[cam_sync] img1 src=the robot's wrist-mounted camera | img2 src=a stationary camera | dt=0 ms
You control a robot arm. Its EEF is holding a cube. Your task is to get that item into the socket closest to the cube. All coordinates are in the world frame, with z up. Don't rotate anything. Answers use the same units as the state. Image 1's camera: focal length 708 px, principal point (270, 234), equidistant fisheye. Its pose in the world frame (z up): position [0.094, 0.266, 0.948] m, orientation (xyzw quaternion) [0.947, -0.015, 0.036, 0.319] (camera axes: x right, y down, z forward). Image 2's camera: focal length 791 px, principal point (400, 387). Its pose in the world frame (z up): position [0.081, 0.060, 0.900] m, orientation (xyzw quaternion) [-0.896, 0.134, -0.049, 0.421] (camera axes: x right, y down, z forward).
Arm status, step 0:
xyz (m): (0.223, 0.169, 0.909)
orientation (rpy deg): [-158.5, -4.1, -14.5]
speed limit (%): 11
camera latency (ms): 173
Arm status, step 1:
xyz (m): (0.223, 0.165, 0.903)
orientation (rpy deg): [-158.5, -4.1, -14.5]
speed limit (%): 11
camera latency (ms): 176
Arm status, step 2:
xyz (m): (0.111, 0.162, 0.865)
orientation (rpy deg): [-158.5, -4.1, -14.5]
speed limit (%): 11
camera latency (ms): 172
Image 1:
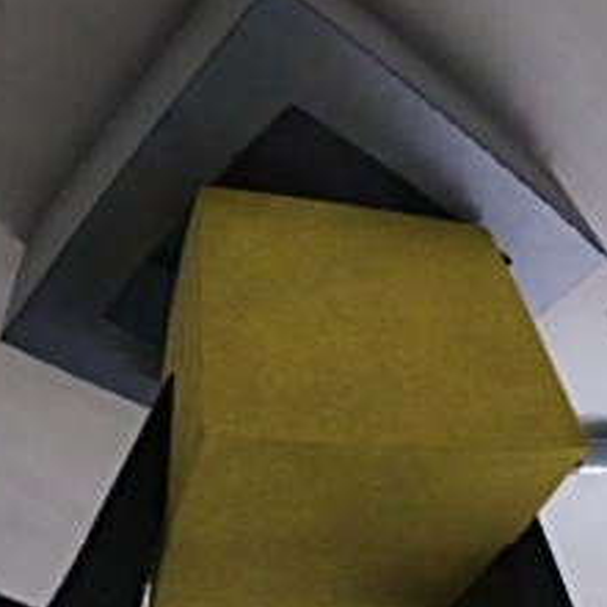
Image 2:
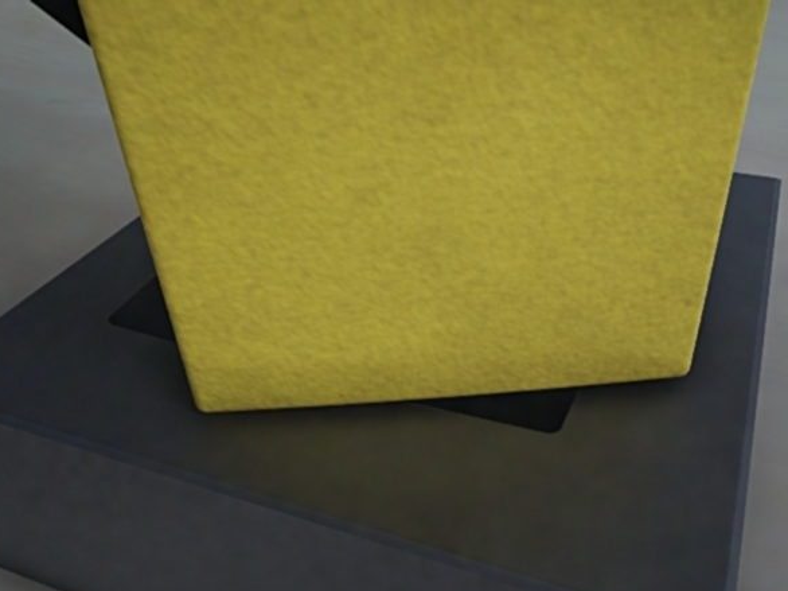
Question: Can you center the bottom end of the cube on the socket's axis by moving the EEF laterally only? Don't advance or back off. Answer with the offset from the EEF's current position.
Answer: (-0.001, 0.007, 0.000)

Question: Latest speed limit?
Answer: 11%

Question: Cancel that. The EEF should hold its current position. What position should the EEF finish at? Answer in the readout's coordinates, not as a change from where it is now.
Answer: (0.111, 0.162, 0.865)
